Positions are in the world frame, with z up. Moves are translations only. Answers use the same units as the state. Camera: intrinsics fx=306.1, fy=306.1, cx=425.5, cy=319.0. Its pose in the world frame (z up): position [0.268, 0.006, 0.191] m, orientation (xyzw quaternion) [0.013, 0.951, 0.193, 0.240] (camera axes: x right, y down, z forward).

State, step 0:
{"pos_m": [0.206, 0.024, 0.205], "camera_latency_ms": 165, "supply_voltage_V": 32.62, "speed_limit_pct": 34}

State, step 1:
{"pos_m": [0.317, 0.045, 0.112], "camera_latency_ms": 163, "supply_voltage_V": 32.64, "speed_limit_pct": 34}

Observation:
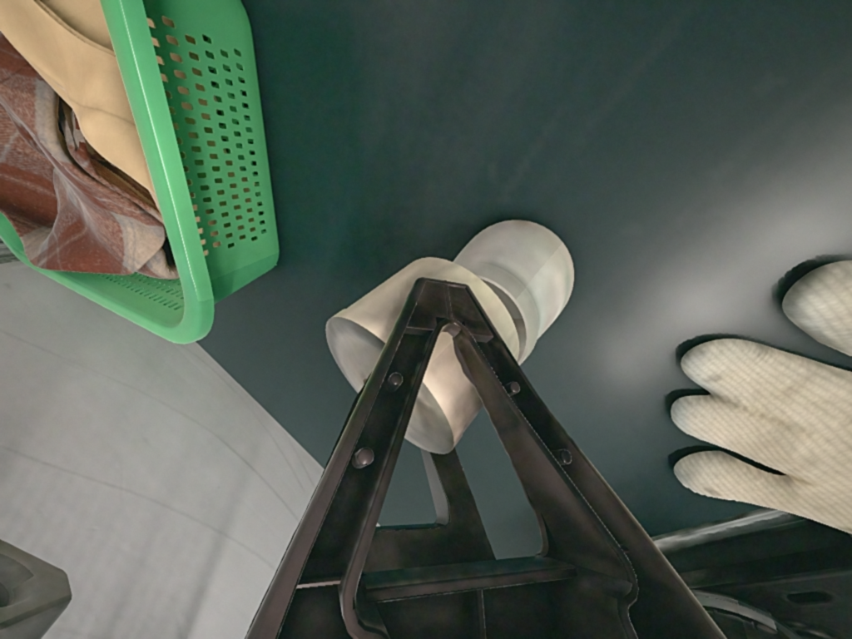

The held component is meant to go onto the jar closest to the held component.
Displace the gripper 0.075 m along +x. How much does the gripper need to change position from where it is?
[0.075, 0.000, 0.000]
